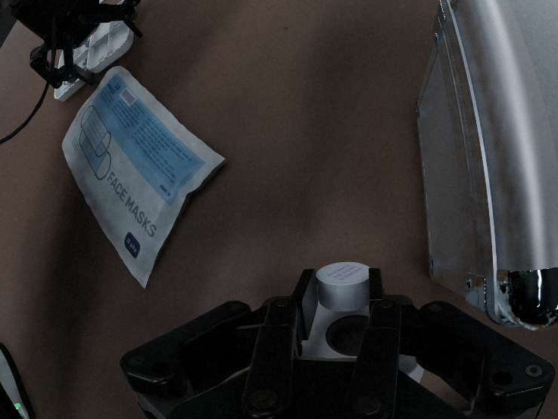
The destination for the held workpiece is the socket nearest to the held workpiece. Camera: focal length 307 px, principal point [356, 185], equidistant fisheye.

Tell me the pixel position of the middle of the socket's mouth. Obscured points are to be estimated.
[355, 334]
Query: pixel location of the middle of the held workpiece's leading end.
[346, 297]
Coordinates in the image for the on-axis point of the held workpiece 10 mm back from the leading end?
[344, 281]
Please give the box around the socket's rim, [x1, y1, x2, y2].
[328, 316, 383, 353]
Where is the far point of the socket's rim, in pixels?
[354, 316]
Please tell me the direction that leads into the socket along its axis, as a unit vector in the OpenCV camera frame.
[0.03, 0.96, 0.29]
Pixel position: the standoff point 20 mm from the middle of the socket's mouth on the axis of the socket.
[354, 309]
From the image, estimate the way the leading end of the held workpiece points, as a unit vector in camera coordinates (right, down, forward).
[0.05, 0.99, 0.13]
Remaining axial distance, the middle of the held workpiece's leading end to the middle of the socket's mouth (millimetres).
29 mm
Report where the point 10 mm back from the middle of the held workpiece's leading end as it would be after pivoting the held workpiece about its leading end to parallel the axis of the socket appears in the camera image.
[345, 282]
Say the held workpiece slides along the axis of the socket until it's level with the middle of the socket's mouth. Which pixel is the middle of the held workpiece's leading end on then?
[348, 335]
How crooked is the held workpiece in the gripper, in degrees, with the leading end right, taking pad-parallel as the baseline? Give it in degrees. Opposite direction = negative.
2
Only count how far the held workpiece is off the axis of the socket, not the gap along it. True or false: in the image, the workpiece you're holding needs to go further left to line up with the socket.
False
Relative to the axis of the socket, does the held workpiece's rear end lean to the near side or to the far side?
far side
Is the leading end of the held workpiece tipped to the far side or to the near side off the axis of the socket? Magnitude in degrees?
9 degrees to the near side
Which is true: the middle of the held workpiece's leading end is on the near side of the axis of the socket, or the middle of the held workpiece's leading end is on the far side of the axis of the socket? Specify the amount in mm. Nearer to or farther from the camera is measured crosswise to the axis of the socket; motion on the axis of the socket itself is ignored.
1 mm to the near side
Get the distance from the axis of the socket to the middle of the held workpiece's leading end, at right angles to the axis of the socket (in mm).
4
